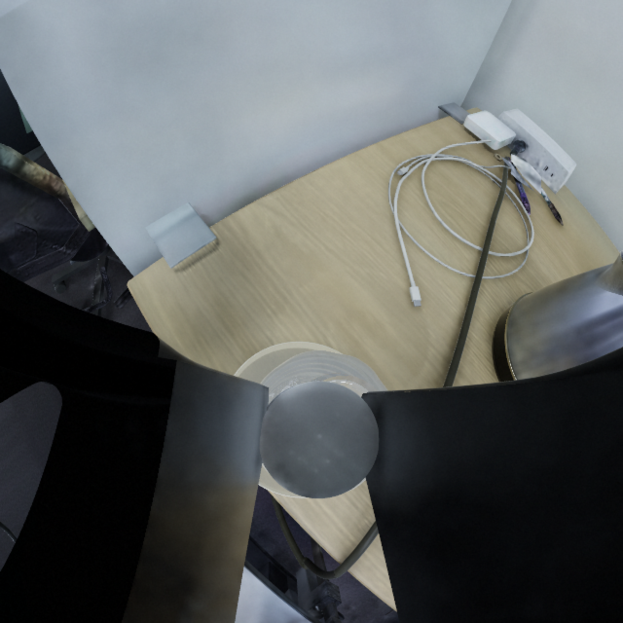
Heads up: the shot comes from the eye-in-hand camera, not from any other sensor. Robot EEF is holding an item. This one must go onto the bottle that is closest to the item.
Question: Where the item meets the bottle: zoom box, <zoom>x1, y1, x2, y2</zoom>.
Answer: <zoom>190, 320, 470, 600</zoom>
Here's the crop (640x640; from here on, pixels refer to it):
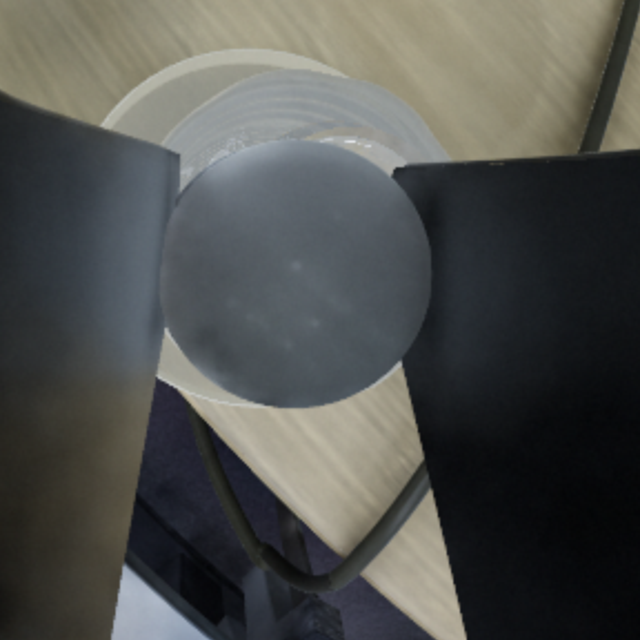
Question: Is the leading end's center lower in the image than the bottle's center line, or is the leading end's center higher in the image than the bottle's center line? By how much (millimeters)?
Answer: Lower, 5.3 mm
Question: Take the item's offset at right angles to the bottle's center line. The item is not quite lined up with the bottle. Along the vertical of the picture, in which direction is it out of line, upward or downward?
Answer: Downward
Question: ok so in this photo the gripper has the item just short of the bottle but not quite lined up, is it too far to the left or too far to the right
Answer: too far to the left
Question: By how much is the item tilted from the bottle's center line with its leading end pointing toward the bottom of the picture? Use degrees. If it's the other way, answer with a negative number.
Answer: 0
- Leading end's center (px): (285, 271)
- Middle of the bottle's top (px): (355, 225)
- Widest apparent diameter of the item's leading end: 259 px
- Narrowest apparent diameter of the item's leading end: 252 px
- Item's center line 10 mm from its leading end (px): (296, 274)
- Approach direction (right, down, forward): [-0.10, 0.36, 0.93]
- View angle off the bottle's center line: 12°
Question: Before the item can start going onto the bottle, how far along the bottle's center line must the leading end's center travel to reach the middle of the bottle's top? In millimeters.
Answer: Unclear when looking along the axis: roughly 4 to 15 mm. A look from the side would settle it.
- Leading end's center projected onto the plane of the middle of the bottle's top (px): (278, 269)
